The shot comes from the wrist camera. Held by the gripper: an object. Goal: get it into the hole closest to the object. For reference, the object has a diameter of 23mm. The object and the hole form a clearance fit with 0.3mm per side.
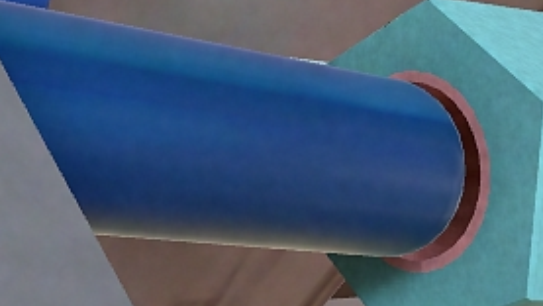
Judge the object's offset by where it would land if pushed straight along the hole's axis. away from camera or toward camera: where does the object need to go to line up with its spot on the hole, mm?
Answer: away from camera, 1.8 mm

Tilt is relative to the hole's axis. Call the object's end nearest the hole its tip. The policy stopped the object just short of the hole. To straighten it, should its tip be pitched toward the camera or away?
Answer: Its tip should be pitched toward the camera.

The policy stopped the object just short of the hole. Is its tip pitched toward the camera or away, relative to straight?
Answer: Its tip is pitched away from the camera.

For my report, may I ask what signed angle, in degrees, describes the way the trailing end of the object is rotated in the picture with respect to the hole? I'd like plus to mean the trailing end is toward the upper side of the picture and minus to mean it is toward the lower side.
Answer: +3°

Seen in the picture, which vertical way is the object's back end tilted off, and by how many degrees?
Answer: Up, 3°
